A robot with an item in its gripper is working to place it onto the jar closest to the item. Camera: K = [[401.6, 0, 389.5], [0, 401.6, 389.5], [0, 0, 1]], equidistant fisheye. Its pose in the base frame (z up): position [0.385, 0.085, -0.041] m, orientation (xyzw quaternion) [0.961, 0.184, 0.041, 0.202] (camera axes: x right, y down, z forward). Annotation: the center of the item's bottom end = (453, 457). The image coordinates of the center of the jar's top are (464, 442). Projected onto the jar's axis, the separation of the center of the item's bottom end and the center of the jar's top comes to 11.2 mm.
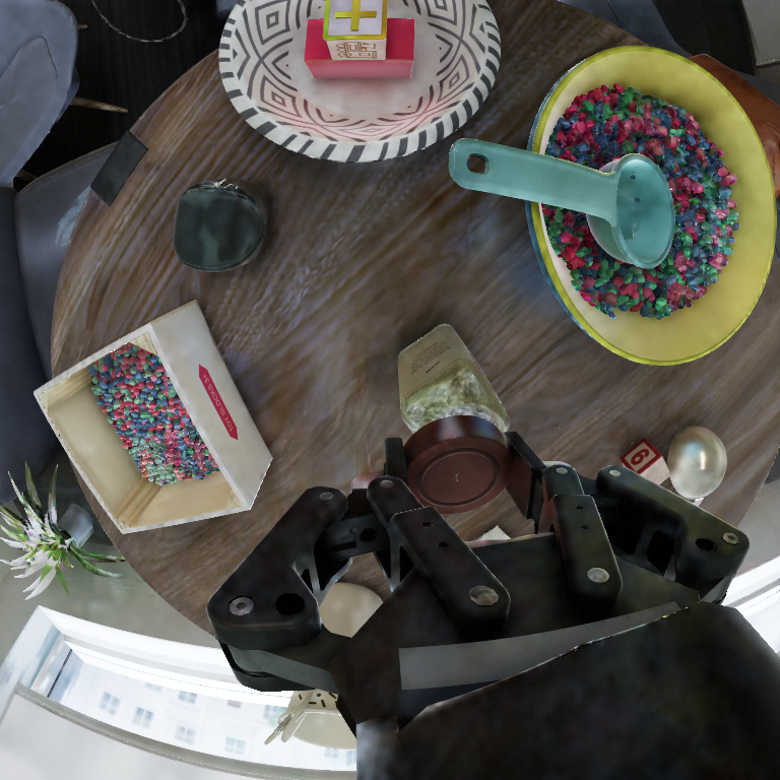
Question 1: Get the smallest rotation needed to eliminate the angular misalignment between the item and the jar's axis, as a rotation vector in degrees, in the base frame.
[-9, -7, 0]
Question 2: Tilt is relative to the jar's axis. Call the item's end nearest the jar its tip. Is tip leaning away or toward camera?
toward
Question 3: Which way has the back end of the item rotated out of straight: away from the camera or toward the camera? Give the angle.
Away from the camera, 11°
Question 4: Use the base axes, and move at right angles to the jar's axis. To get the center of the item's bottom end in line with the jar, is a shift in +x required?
yes
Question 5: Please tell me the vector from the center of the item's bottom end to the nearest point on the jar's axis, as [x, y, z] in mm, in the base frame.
[6.1, 2.8, 0.0]
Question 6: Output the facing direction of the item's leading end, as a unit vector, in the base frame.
[-0.12, 0.16, -0.98]
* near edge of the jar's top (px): (454, 405)
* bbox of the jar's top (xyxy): [421, 403, 507, 478]
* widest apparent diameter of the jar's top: 87 px
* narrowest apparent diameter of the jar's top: 72 px
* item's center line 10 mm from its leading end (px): (457, 475)
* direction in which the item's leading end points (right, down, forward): [-0.05, -0.57, 0.82]
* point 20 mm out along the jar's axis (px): (473, 468)
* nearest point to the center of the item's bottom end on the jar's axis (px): (469, 456)
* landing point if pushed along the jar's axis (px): (449, 443)
